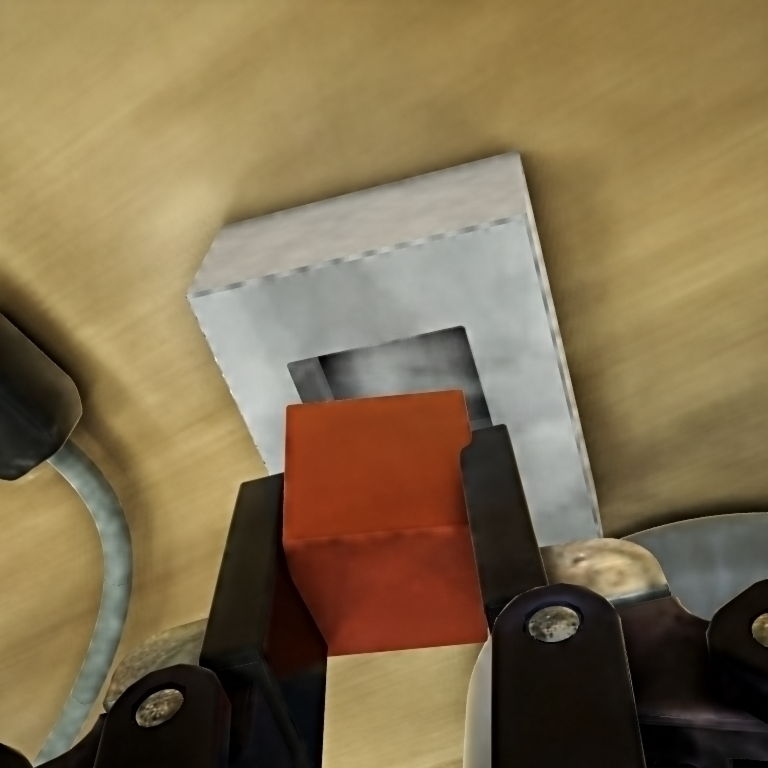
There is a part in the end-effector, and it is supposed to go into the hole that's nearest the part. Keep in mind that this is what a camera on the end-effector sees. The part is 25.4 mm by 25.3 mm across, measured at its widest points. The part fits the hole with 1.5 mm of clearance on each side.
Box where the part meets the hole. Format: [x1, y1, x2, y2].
[130, 240, 580, 690]
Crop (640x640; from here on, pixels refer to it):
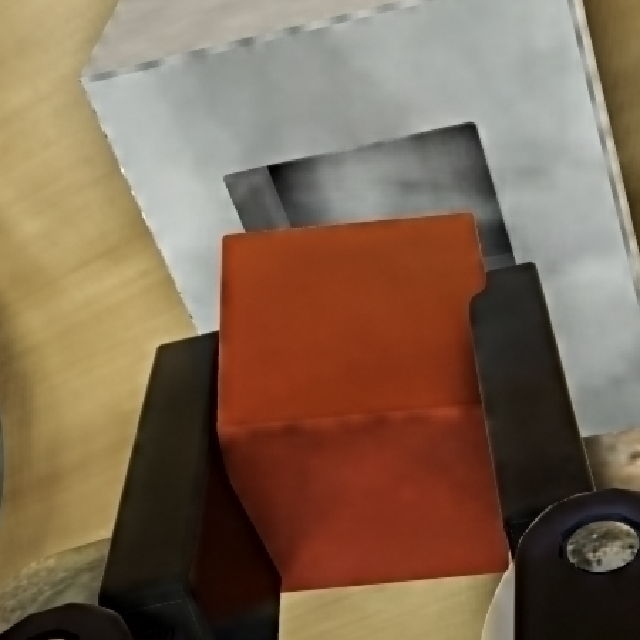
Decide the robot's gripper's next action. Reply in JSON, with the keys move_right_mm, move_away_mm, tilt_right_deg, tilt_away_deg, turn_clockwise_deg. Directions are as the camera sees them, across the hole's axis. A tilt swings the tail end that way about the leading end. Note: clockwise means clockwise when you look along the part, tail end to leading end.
{"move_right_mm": 2.1, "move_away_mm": -0.4, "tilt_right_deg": -9, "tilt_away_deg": -6, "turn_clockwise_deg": -13}
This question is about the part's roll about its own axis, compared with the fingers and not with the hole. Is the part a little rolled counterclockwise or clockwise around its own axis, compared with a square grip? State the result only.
clockwise
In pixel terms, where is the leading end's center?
(356, 310)
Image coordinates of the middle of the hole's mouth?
(382, 253)
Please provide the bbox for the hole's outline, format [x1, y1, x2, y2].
[221, 120, 534, 368]
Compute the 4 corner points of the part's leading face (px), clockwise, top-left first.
(221, 232), (473, 209), (475, 379), (251, 399)
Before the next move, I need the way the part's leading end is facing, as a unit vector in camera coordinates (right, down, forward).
[-0.06, -0.65, 0.76]
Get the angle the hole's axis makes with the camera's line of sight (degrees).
37
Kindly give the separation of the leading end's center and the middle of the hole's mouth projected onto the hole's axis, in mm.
10.1
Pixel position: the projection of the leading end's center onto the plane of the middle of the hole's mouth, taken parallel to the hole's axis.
(363, 253)
